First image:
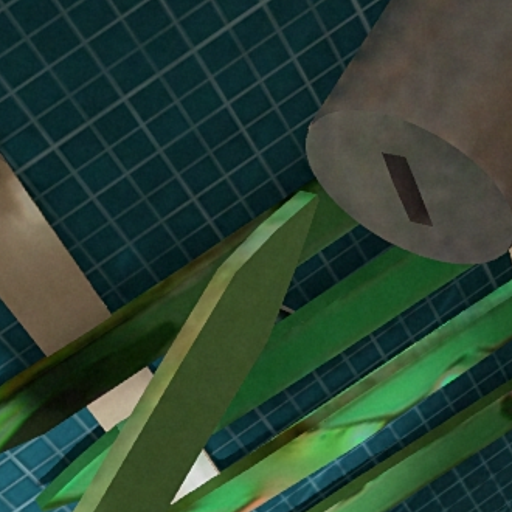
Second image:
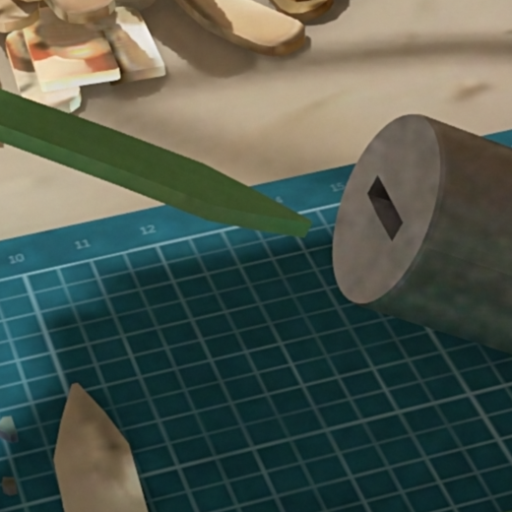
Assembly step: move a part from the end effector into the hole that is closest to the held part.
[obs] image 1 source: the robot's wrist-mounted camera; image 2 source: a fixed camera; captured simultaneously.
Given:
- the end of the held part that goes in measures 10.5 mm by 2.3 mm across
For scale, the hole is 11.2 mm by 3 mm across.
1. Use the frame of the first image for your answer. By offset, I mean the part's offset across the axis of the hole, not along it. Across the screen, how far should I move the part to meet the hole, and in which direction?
8 mm to the right
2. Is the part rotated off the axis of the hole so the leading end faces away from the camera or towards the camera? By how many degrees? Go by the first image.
Away, 1.8 deg
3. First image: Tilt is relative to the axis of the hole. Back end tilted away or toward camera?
toward
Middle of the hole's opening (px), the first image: [407, 190]
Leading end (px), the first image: [310, 194]
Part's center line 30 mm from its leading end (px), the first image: [160, 433]
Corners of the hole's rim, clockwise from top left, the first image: [380, 151], [406, 157], [433, 227], [408, 221]
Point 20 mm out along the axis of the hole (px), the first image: [316, 344]
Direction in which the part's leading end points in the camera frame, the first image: [0.49, -0.73, 0.49]
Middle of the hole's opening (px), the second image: [384, 208]
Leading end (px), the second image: [308, 229]
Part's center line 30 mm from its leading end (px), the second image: [87, 148]
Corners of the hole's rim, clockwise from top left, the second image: [377, 174], [403, 222], [391, 243], [366, 194]
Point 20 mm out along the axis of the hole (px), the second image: [239, 158]
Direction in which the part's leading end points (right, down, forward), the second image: [0.85, 0.31, 0.42]
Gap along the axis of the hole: 6 mm
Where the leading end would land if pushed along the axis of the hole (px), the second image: [347, 242]
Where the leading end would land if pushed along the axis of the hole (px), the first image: [335, 154]
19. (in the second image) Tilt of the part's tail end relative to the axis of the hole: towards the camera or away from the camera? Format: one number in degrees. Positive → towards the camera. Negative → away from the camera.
-0.8
